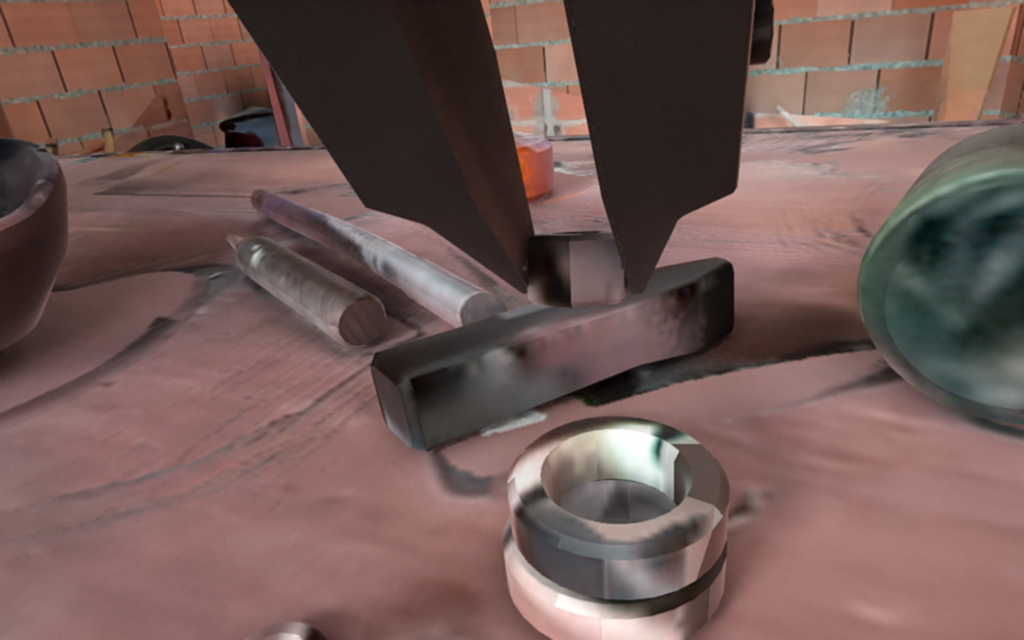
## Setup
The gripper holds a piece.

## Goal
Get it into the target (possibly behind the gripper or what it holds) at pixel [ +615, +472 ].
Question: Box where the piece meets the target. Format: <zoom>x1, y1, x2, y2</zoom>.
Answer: <zoom>290, 70, 860, 640</zoom>
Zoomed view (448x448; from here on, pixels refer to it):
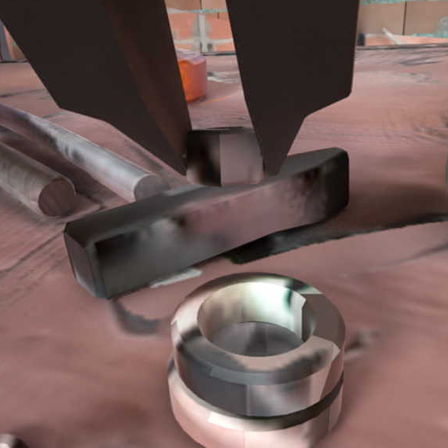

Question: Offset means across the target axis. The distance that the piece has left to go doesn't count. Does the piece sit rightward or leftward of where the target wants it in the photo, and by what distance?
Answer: Leftward, 4.5 mm

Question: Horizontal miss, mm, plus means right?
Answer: -4.5 mm

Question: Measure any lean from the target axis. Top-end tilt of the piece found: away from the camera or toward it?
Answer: The top end is tilted 14.7° away from the camera.

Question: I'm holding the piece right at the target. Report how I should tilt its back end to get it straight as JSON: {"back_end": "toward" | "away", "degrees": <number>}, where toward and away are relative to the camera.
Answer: {"back_end": "toward", "degrees": 14.7}

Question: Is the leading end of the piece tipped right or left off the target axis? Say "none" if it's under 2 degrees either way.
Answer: none

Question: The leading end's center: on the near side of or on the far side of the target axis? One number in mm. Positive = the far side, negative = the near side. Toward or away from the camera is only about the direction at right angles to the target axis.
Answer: -3.1
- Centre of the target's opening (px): (255, 316)
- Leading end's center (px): (227, 181)
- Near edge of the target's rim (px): (258, 356)
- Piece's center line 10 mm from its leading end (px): (225, 127)
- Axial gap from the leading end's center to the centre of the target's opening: 33.9 mm
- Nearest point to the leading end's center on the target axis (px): (250, 173)
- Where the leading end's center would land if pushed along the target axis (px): (235, 325)
